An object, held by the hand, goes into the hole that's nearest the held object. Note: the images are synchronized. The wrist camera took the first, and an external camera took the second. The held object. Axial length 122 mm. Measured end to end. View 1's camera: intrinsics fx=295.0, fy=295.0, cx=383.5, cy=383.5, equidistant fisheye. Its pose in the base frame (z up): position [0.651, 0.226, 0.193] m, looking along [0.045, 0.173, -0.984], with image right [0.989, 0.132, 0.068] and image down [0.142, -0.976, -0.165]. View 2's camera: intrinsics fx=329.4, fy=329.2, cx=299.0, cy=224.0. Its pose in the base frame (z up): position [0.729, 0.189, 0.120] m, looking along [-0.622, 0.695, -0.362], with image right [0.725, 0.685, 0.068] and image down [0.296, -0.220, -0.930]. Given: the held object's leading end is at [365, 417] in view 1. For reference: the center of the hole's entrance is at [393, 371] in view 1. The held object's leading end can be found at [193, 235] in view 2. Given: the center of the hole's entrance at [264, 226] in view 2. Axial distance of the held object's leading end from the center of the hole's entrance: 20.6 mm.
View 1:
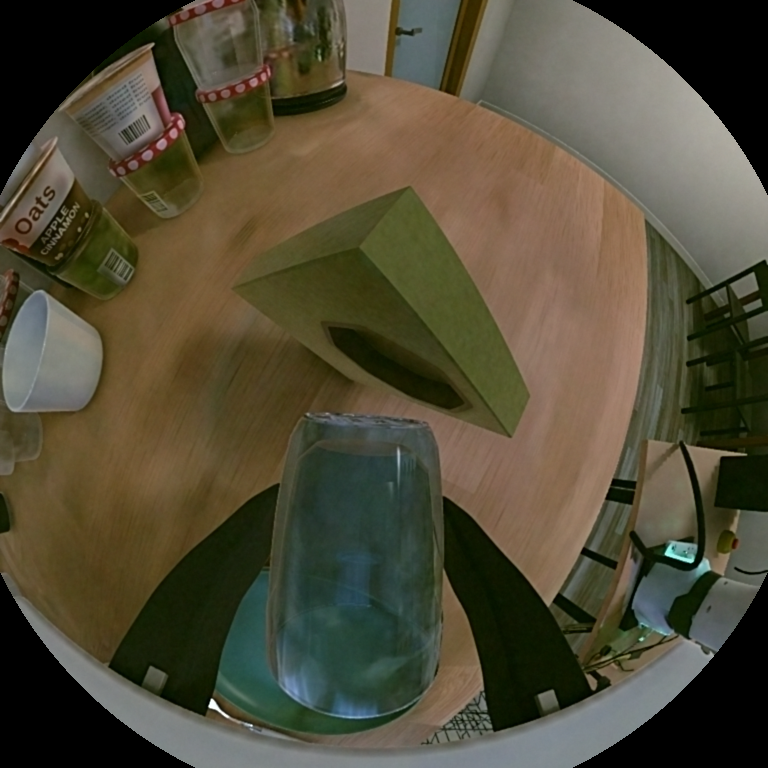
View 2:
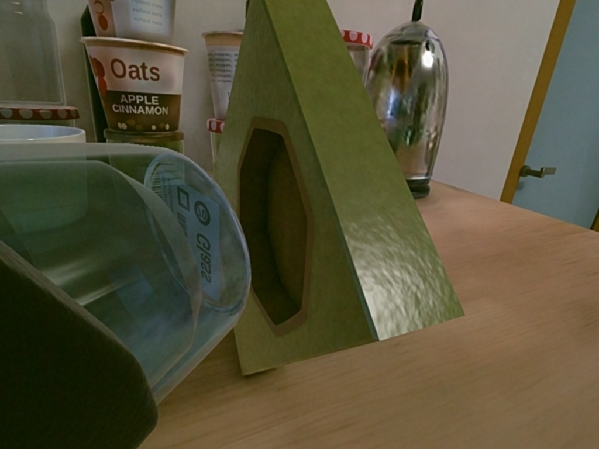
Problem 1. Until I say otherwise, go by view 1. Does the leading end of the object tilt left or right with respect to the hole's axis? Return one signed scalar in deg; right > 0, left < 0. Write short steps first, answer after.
Leading end at [365, 417]
50 mm back along its center line: [358, 538]
If it were straight, that would be at [301, 527]
The difference has a component of 56.0 px right
At about 2.53 px/mm, that's 56.0 / 2.53 = 22.1 mm
Its rear end leans asin(22.1 / 50) = 26° that way, so its leading end points left
Answer: -26

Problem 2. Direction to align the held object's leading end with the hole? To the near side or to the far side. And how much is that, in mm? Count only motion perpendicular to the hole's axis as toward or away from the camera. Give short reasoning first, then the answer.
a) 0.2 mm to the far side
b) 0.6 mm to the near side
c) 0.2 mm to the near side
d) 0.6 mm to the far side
View 1: leading end at [365, 417], hole at [393, 371]
View 2: leading end at [193, 235], hole at [264, 226]
Let g be the gap along the axis, d the offset away from view 1's camera, and s the offset to the right in view 1
s ≈ -0.4 mm
In view 1 it looks 20.2 mm out along the axis: 0.97 g + 0.23 d = 20.2
In view 2 it looks 0.4 mm across the axis (down is positive): 0.91 d + 0.41 s = 0.4
Solving: g = 20.7 mm, d = 0.6 mm
Answer: b

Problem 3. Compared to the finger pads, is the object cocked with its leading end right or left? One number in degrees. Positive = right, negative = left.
-1

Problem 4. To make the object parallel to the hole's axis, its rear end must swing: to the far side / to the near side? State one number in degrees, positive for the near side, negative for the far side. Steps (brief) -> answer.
If it were straight, the object would be seen about 87° from end-on
It's seen about 94° from end-on
Its rear end leans 94 - 87 = 7° to the far side, so its leading end points to the near side
Answer: +7

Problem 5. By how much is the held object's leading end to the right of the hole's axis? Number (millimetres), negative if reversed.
-0.4

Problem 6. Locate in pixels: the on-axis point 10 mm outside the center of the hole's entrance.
[380, 393]

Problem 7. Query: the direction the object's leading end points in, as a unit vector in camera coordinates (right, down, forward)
[0.07, -1.00, 0.05]

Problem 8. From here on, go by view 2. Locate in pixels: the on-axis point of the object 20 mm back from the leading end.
[121, 266]

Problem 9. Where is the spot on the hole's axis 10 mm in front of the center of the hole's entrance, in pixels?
[231, 229]

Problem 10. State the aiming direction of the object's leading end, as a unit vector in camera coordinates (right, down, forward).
[0.63, -0.35, 0.69]

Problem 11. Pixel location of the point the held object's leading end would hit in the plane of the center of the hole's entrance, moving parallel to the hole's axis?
[264, 227]

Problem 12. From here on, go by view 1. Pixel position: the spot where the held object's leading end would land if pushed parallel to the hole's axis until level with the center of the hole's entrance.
[392, 371]
